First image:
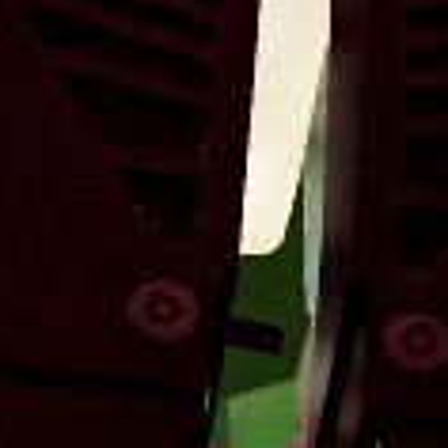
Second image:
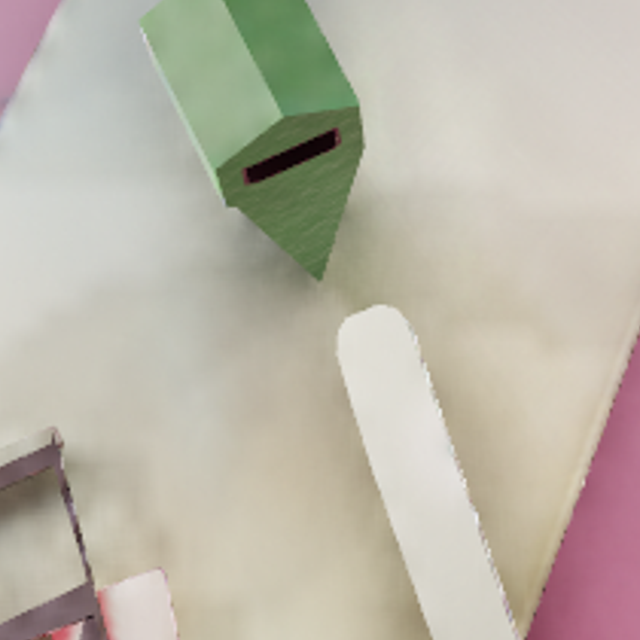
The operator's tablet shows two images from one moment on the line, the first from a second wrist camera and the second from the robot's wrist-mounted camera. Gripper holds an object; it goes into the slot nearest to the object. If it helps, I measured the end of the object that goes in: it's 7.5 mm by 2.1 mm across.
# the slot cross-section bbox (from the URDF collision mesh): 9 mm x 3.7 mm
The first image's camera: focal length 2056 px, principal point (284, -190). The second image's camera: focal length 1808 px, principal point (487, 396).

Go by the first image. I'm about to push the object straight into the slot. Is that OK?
Not yet. Swing the object's back end 8° left and 4° to the near side, pivoting on its leading end. Twist it 15° clockwise, as seen from its back end. Move the object 1.0 mm left and 2.2 mm to the near side. Then slide it straight in.
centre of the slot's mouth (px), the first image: (244, 334)
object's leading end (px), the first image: (247, 247)
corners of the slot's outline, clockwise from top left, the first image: (211, 312), (285, 327), (278, 355), (203, 340)
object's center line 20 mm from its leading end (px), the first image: (266, 138)
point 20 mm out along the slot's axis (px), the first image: (238, 246)
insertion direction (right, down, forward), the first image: [0.02, 0.68, 0.74]
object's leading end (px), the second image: (365, 312)
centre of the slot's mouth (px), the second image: (292, 157)
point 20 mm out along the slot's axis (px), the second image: (386, 340)
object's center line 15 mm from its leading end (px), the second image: (420, 465)
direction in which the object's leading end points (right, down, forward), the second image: [-0.34, -0.92, 0.18]
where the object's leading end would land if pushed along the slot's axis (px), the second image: (292, 169)
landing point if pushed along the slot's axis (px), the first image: (251, 316)
